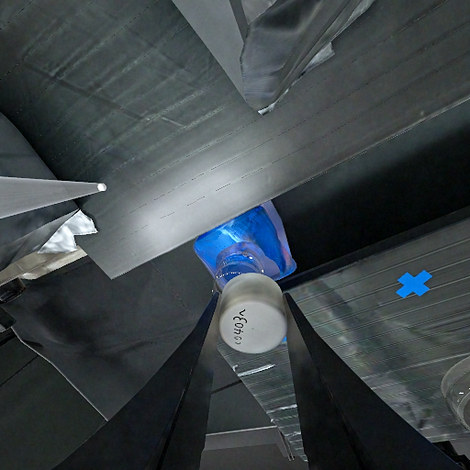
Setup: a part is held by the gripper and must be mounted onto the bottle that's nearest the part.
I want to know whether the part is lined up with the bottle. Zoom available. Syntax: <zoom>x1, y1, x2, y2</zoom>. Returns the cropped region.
<zoom>190, 240, 320, 370</zoom>
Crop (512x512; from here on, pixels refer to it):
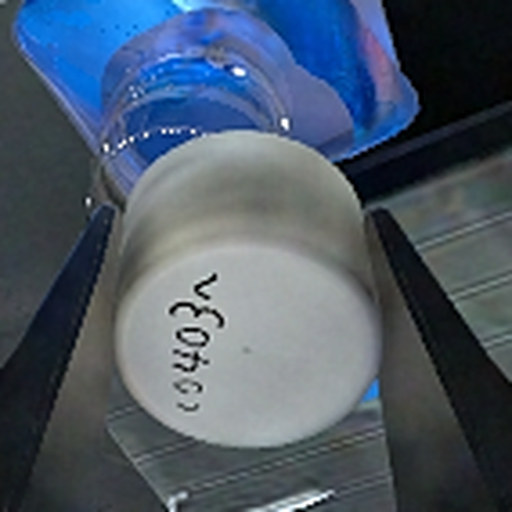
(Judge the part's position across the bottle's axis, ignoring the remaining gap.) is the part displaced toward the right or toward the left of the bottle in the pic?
toward the right
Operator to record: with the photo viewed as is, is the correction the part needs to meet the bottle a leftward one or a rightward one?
Leftward
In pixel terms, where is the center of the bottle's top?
(177, 207)
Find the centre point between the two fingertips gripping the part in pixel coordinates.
(234, 216)
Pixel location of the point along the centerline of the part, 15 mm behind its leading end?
(244, 297)
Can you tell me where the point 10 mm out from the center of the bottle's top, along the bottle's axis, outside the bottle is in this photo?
(170, 244)
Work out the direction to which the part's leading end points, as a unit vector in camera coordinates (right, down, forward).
[0.05, -0.35, 0.94]
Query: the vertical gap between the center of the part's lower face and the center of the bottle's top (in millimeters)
6.9
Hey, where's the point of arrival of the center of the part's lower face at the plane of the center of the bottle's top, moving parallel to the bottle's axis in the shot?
(243, 209)
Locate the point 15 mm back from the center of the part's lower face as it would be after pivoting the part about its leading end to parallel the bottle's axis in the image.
(238, 299)
